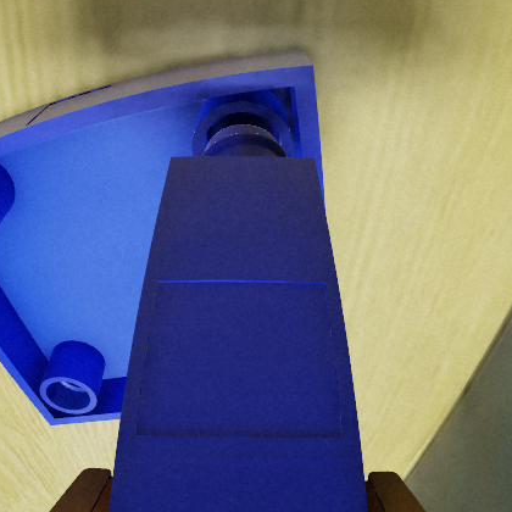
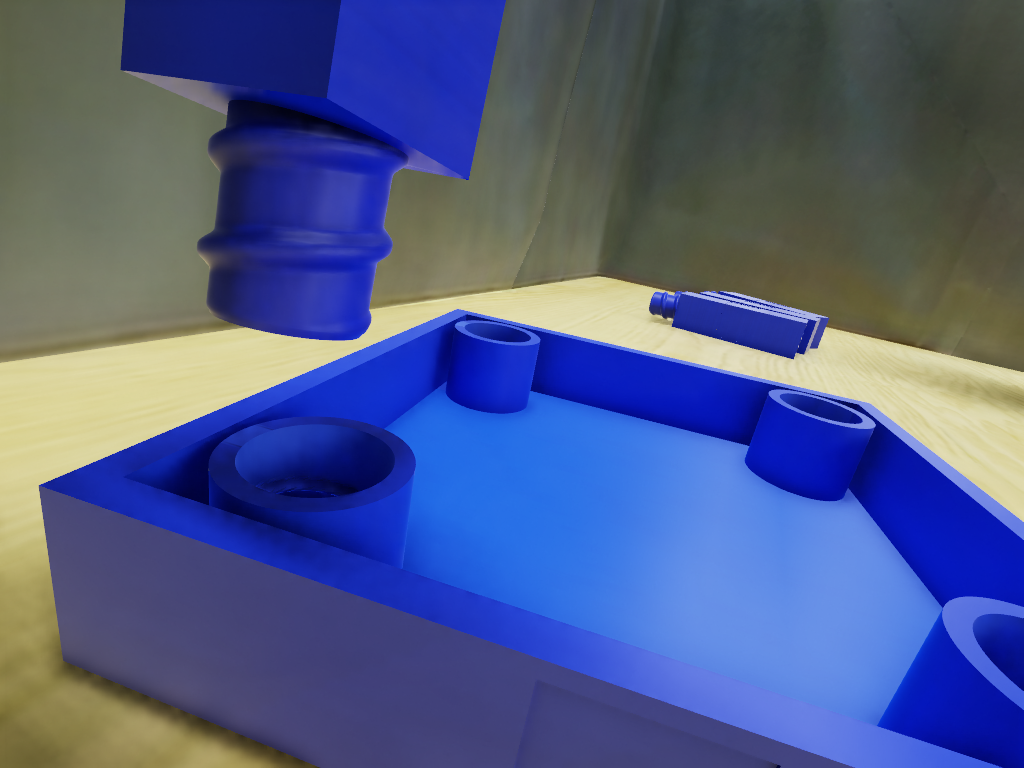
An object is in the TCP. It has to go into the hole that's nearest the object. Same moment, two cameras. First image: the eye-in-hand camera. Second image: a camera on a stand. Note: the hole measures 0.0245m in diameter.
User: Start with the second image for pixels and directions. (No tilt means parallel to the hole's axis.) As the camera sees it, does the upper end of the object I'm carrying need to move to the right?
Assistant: No

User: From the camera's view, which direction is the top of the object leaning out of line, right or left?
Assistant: Right

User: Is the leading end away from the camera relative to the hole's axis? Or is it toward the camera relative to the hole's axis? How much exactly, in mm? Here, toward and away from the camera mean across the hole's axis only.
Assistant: 5 mm toward

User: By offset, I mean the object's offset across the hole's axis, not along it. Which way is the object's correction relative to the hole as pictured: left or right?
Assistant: Right

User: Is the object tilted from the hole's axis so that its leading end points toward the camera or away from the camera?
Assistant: Toward

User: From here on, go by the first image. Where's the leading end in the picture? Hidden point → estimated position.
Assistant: [242, 156]

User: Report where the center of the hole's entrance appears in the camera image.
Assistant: [242, 147]

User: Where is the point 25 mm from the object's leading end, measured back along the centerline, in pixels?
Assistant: [241, 211]

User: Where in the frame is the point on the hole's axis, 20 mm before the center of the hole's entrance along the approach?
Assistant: [242, 173]

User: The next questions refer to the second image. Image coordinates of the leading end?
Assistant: [291, 322]

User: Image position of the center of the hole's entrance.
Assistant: [319, 456]

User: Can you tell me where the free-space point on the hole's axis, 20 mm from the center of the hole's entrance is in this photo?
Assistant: [326, 340]

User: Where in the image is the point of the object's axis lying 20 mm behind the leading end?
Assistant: [313, 173]

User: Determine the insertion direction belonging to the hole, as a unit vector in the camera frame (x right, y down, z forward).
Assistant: [-0.17, 0.93, 0.32]

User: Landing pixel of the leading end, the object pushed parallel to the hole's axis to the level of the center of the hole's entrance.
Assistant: [285, 472]

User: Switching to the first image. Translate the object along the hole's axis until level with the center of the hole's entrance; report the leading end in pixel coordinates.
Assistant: [242, 127]
